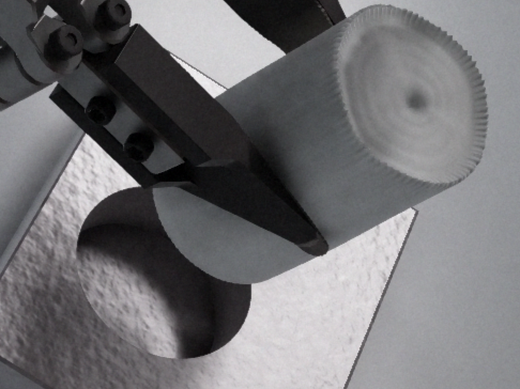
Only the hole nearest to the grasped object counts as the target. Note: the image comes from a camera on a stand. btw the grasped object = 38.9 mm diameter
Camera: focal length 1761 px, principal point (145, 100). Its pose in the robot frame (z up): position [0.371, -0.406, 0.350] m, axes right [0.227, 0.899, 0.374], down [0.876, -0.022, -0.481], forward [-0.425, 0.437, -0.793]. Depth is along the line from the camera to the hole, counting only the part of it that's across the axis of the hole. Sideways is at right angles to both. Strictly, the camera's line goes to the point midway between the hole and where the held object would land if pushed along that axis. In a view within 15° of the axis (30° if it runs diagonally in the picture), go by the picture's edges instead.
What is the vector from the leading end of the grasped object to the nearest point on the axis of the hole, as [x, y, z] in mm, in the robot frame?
[7.3, -7.5, 0.0]
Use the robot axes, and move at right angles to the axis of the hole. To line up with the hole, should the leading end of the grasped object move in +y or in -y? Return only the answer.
-y
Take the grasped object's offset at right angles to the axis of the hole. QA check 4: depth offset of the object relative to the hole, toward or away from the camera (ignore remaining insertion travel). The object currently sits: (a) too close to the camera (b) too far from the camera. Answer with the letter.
b
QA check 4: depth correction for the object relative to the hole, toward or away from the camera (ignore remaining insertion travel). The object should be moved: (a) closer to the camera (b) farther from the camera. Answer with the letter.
a
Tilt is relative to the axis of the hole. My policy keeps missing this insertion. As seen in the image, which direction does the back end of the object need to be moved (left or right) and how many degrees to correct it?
Left, 11.3 degrees
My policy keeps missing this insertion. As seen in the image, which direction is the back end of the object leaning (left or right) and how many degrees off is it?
Right, 11.3 degrees
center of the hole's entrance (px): (165, 270)
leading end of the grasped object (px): (222, 200)
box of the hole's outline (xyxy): [76, 186, 251, 358]
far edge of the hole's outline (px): (218, 214)
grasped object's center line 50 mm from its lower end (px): (372, 116)
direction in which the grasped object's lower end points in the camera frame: [-0.54, 0.36, 0.76]
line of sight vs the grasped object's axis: 40.9 deg
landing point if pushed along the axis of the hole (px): (188, 237)
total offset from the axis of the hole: 1.05 cm
